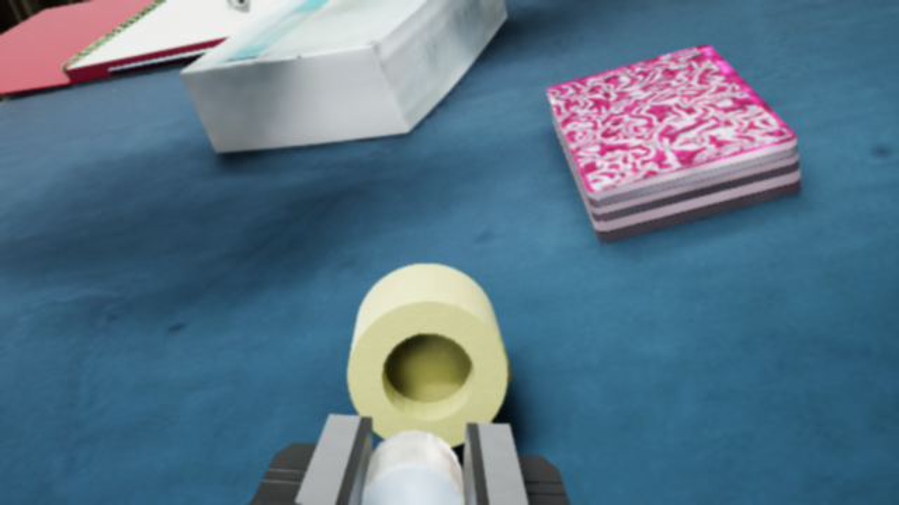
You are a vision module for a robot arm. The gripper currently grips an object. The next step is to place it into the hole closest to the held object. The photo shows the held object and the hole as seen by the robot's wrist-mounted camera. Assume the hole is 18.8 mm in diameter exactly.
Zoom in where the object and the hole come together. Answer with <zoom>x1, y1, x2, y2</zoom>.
<zoom>250, 235, 520, 505</zoom>
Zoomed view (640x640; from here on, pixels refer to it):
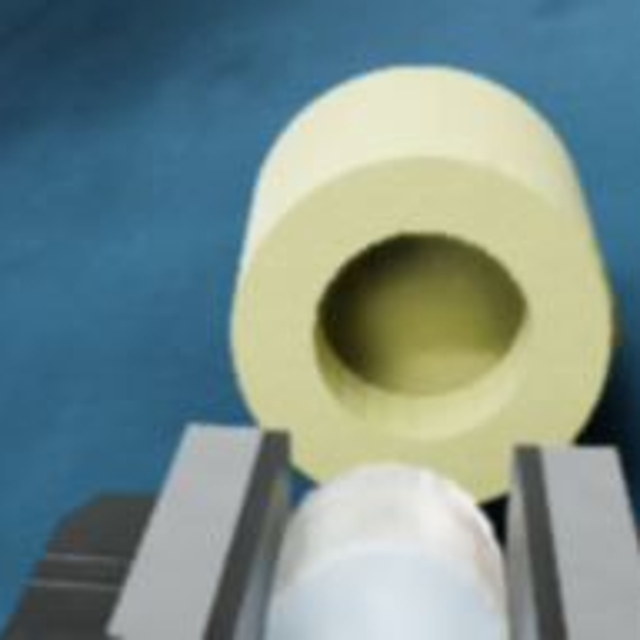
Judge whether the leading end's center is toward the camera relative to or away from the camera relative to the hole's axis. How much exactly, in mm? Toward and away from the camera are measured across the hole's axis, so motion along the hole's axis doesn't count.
away, 1.4 mm
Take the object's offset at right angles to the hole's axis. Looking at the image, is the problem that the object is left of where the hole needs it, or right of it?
It's left of it.
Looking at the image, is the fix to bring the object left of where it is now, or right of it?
The fix is to bring it right.
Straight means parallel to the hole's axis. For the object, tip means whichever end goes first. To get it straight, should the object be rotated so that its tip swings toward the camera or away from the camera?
Toward the camera
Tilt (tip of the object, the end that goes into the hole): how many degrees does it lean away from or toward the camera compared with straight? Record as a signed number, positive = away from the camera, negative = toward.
7°
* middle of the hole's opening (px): [423, 337]
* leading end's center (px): [387, 573]
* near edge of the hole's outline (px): [421, 231]
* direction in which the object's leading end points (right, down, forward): [-0.02, -0.11, 0.99]
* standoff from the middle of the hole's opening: 42.2 mm
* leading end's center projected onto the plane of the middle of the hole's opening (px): [387, 353]
